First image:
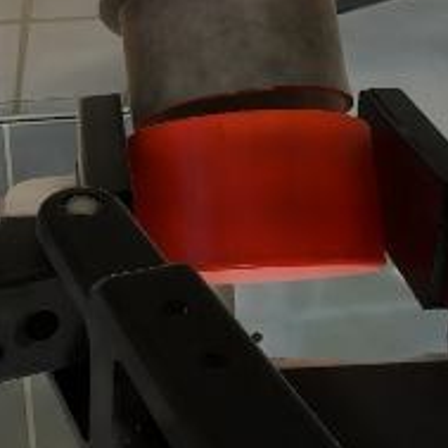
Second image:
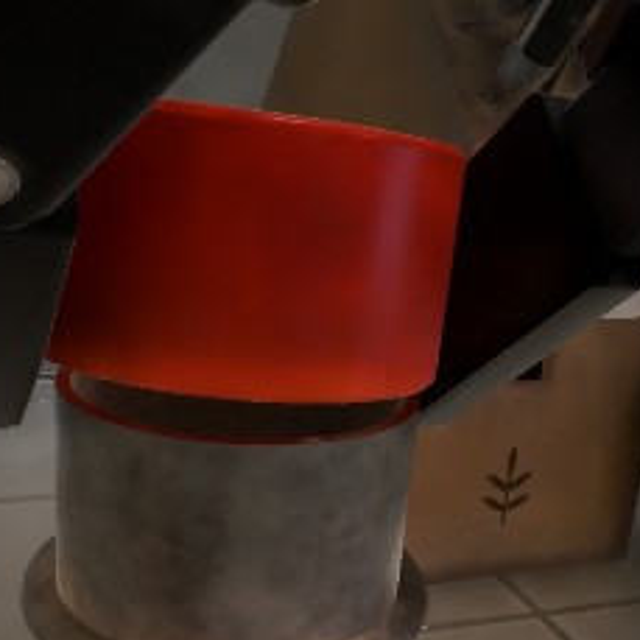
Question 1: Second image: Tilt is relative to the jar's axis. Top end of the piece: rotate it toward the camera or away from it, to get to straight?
Toward
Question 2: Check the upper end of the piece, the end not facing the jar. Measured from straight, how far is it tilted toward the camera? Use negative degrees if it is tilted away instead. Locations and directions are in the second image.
-4°
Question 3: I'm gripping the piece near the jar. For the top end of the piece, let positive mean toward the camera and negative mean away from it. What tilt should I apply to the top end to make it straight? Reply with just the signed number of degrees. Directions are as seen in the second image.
4
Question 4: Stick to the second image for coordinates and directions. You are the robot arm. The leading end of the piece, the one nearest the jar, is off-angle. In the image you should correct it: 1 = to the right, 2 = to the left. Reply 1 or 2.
1
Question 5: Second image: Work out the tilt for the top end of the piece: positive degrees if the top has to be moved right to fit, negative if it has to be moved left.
-2°
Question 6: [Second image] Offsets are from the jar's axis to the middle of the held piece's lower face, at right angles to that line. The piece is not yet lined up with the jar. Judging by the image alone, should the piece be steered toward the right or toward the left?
Toward the right
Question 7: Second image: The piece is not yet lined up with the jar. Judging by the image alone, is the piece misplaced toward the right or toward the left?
Toward the left
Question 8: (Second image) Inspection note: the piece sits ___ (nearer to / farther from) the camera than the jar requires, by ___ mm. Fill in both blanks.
Farther from, 2.2 mm
